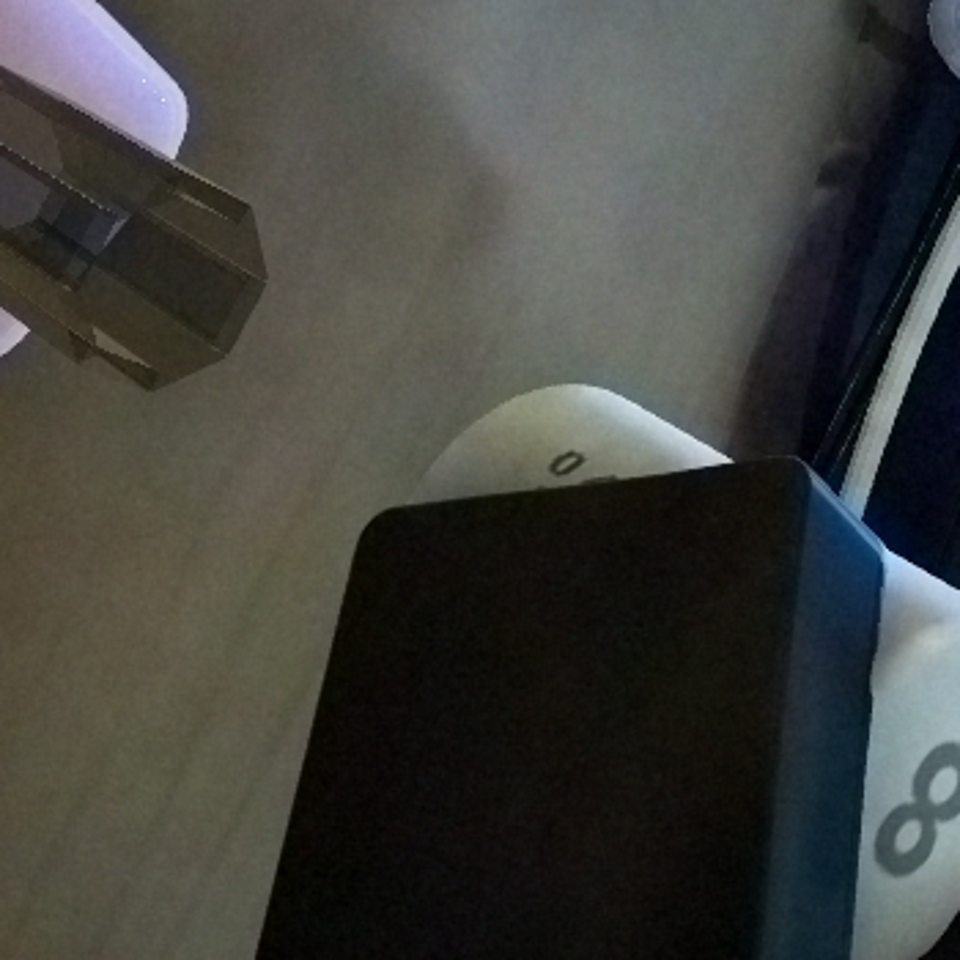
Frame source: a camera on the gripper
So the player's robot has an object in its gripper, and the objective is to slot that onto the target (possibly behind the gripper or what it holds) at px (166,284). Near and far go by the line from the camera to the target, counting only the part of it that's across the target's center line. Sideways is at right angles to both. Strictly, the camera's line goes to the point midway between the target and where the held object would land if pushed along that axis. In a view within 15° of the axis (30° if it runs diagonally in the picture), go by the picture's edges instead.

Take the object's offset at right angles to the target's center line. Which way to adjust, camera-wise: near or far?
Near.
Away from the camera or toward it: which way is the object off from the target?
away
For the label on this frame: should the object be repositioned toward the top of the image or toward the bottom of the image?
Top
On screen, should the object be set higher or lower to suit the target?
higher
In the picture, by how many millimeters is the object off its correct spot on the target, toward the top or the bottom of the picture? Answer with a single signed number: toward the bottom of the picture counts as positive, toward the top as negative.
+0.8 mm
